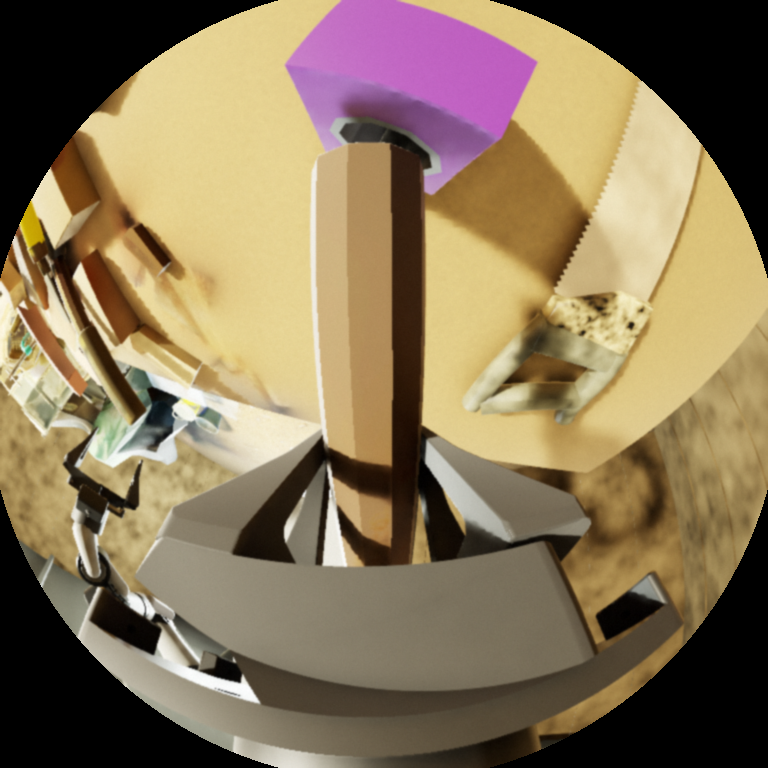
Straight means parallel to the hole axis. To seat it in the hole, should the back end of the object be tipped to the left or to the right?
left

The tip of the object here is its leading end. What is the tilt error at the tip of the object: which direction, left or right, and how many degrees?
Left, 22°

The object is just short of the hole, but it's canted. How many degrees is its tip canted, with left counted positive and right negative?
+22°

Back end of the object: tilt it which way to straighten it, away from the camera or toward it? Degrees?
Away from the camera, 12°

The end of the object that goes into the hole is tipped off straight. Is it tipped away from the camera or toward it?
away

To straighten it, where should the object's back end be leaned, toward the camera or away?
It should be leaned away from the camera.

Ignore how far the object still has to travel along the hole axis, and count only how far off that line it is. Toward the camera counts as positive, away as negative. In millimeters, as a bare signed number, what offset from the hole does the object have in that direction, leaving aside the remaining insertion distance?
13.9

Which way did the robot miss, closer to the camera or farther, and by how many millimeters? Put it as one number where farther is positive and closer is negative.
-13.9 mm
